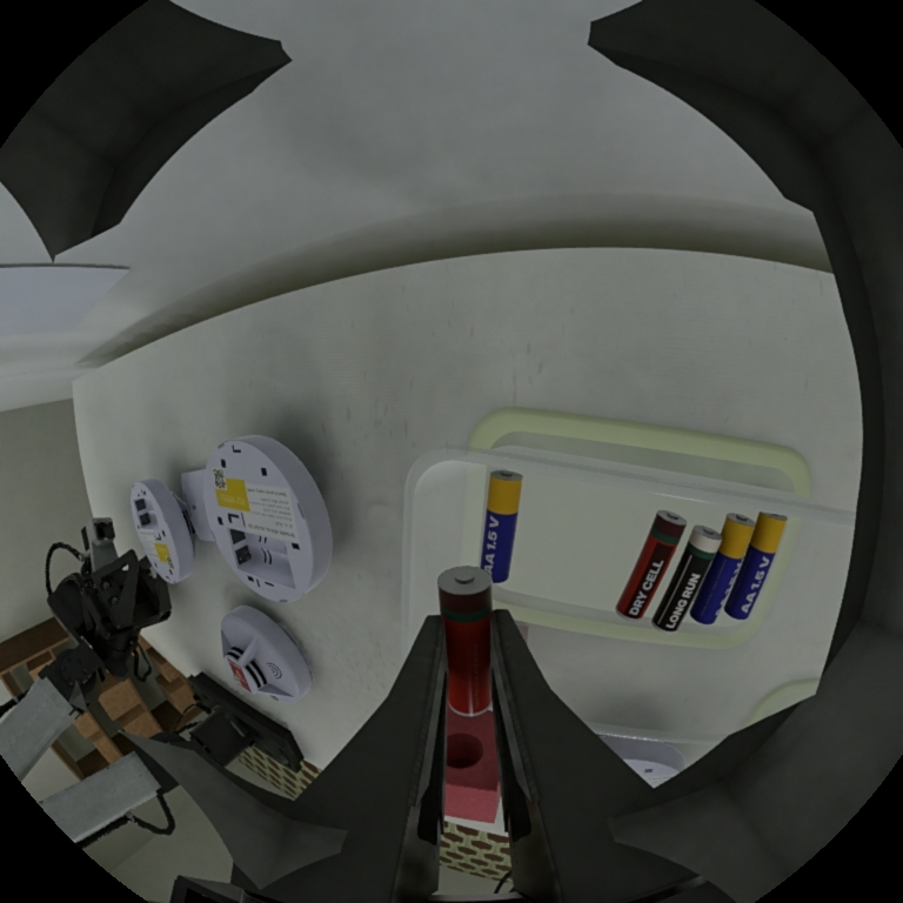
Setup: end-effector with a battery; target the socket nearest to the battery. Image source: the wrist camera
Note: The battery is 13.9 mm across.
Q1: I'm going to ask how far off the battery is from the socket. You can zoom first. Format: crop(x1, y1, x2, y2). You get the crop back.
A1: crop(350, 520, 620, 790)
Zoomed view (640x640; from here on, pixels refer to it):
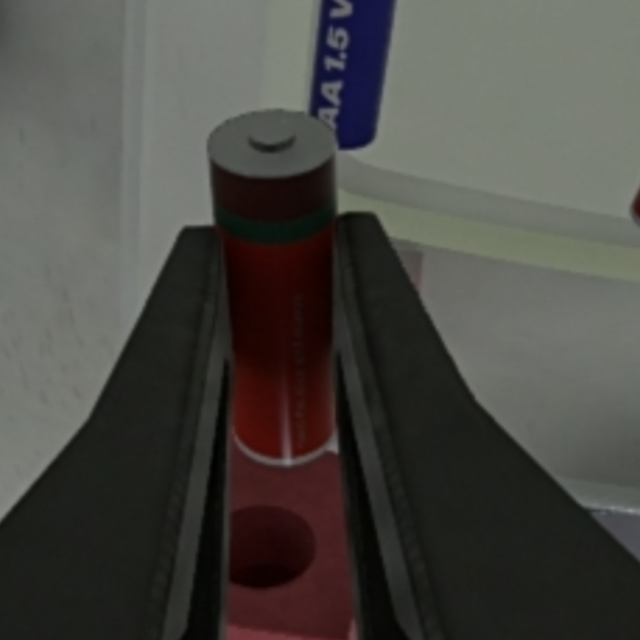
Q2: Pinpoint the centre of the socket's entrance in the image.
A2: (261, 545)
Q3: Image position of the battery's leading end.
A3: (285, 428)
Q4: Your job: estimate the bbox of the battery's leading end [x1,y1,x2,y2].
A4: [233, 392, 336, 466]
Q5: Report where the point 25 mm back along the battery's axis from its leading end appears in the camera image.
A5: (279, 302)
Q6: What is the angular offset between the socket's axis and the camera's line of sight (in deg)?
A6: 33 degrees
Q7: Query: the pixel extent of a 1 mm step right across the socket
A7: 6.6
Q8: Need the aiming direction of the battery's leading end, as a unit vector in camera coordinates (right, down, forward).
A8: [0.05, 0.97, 0.22]
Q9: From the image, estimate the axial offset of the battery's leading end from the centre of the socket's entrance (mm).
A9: 27 mm
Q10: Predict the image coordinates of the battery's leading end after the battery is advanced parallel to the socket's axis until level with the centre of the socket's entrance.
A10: (288, 531)
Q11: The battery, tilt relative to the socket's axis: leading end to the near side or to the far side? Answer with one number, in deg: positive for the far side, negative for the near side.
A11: 1
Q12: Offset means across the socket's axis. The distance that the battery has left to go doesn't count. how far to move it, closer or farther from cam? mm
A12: closer, 3 mm
